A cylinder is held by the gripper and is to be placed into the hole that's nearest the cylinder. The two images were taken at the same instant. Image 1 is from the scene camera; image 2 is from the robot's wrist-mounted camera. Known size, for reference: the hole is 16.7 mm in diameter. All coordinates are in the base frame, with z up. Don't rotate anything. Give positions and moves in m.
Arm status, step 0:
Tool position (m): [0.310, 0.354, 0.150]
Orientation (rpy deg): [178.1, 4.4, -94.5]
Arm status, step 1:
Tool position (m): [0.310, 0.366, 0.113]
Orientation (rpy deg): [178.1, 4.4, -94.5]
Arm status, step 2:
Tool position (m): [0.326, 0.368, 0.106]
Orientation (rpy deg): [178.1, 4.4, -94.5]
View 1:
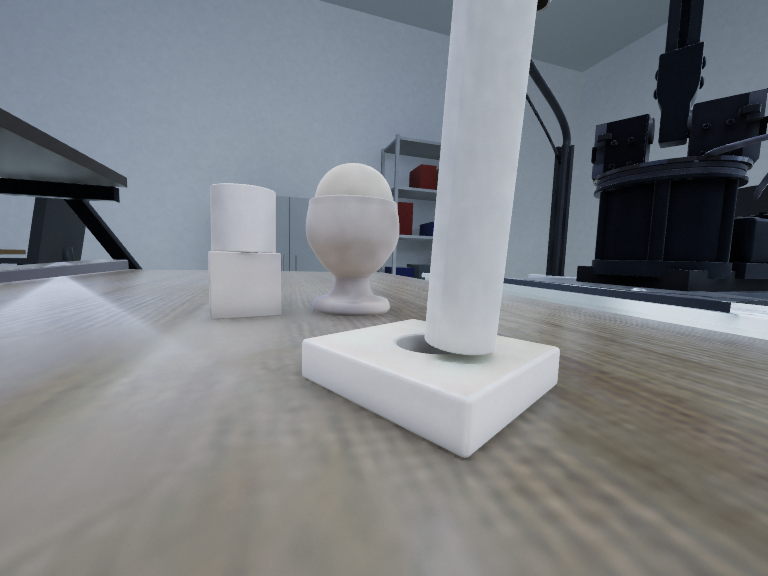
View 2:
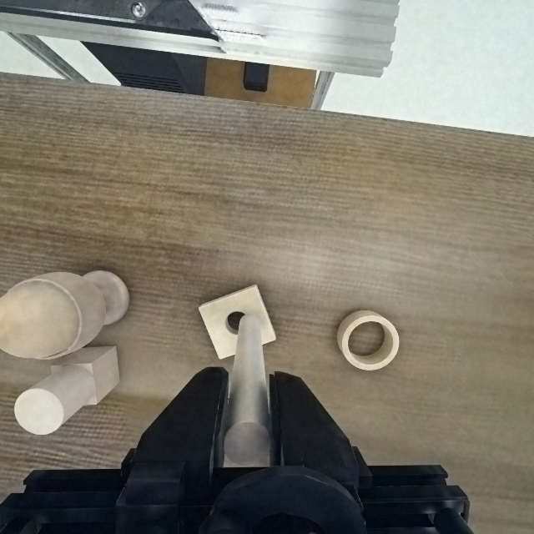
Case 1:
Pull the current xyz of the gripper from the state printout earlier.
[0.326, 0.368, 0.106]

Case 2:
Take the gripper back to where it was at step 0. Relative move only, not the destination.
[-0.016, -0.014, 0.044]
